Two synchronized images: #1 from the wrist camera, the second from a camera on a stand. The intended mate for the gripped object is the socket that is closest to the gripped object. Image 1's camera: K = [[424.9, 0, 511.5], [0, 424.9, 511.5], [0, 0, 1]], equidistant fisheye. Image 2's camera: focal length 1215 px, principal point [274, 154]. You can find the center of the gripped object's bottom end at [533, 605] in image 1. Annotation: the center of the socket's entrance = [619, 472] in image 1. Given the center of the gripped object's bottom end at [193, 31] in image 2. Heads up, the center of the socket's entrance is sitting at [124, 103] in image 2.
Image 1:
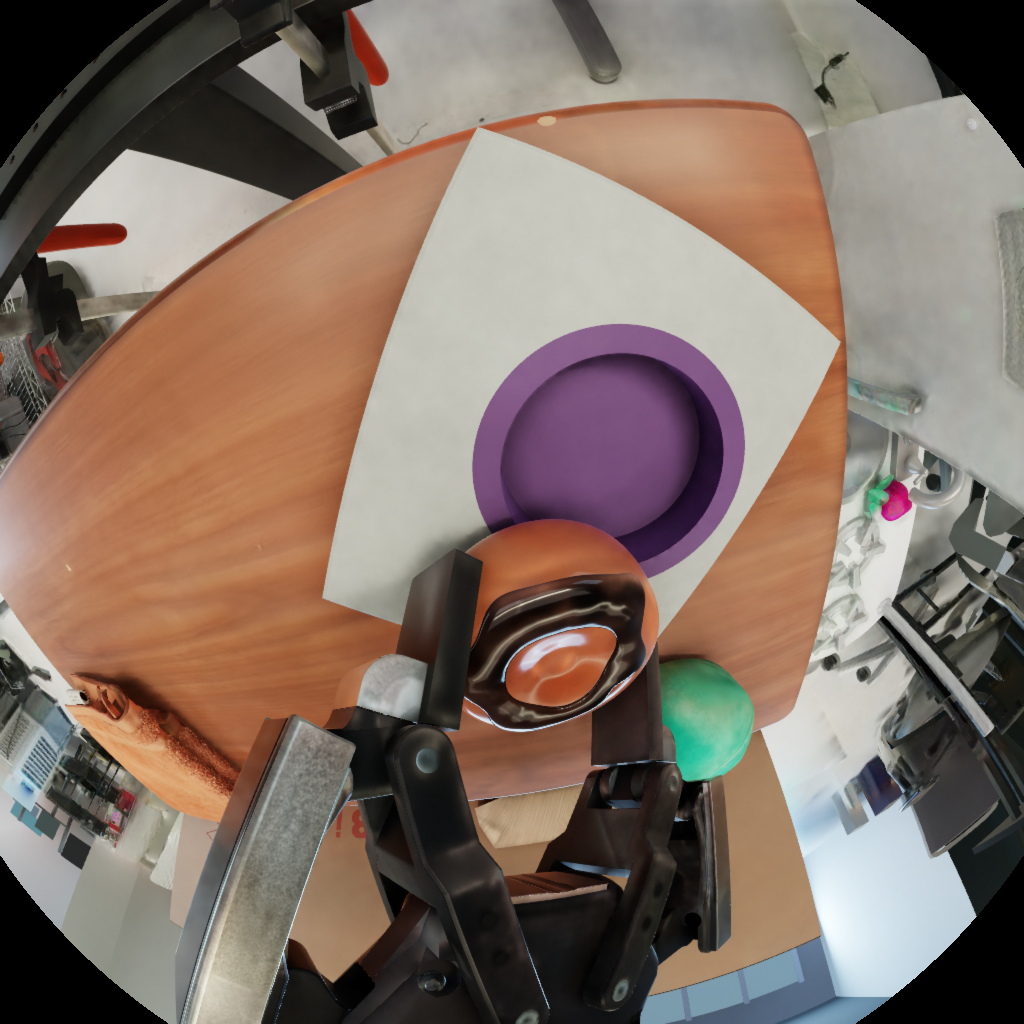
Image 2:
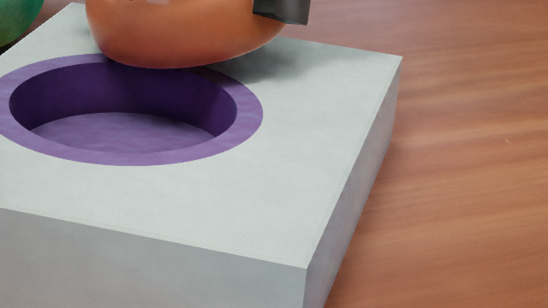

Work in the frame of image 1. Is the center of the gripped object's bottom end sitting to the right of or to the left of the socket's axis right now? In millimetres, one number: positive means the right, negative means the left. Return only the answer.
-32.8

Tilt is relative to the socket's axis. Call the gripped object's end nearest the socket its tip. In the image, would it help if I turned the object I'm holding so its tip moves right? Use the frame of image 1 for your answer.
Yes

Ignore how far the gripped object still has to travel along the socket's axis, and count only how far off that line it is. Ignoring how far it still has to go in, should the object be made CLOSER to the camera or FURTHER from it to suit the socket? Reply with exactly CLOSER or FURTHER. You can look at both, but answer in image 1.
CLOSER

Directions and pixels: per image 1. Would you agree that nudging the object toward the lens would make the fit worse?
No

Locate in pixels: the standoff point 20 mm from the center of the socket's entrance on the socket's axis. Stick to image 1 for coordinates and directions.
[641, 507]

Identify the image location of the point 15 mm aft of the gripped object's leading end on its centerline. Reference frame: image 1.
[549, 642]

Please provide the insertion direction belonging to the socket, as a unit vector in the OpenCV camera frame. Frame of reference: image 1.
[-0.03, -0.47, 0.88]

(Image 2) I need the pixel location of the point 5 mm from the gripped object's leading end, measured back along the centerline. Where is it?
[191, 16]

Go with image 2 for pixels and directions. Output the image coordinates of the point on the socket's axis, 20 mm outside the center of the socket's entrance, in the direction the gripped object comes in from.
[126, 35]

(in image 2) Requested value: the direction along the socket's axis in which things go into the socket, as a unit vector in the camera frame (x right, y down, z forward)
[-0.08, 0.90, 0.43]

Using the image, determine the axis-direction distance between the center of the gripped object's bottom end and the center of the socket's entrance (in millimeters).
7.6 mm

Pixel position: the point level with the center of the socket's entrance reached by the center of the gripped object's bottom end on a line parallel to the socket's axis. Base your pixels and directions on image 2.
[192, 55]

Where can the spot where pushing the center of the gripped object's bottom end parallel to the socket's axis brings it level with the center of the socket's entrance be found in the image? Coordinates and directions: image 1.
[531, 589]
